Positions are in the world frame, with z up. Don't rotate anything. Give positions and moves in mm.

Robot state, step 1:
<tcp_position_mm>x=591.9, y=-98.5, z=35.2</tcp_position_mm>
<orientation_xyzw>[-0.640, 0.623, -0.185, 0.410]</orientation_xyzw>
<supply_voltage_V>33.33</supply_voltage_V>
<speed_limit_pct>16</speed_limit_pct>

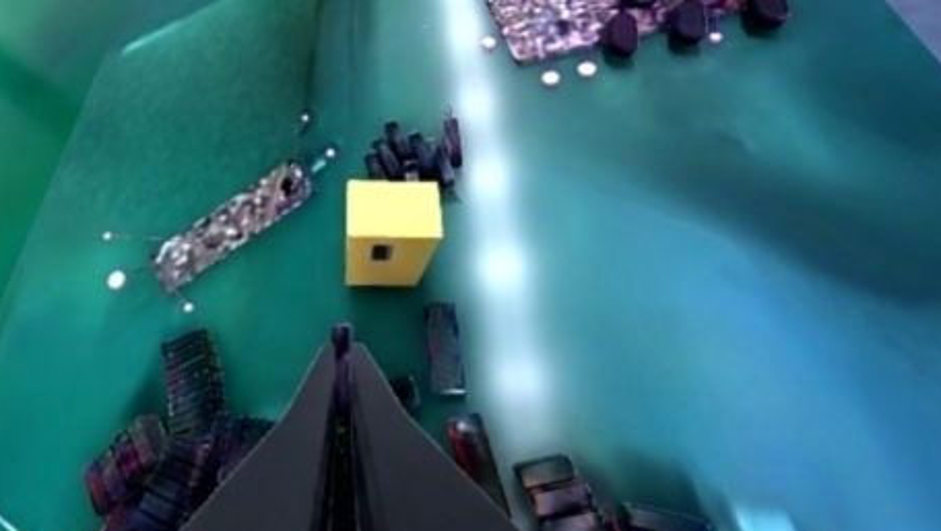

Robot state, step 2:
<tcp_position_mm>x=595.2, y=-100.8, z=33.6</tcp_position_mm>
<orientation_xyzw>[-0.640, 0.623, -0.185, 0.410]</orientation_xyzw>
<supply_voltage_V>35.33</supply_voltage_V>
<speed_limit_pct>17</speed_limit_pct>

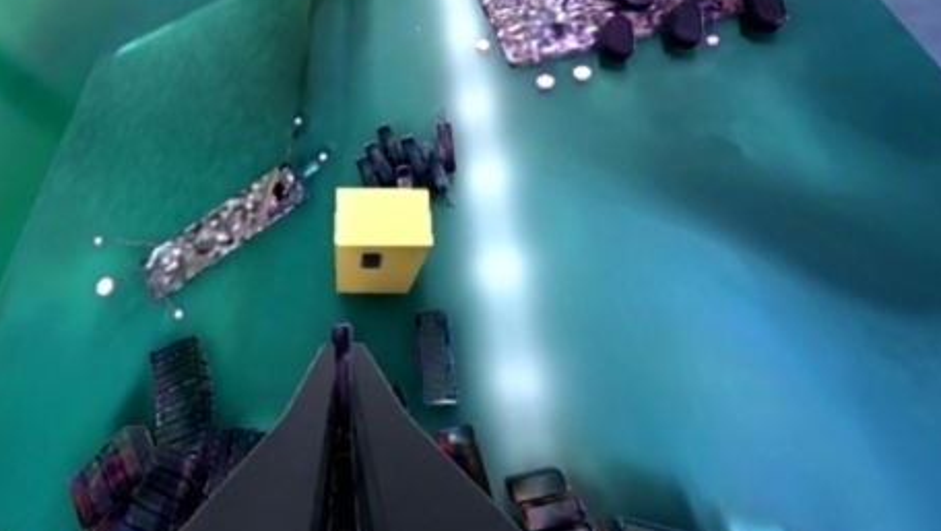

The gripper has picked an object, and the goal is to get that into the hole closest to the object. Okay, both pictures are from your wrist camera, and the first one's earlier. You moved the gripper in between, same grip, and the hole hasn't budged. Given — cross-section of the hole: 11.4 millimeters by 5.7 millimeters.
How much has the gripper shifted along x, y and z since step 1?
x=3.3, y=-2.3, z=-1.6

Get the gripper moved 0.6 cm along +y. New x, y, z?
x=595.2, y=-94.8, z=33.6
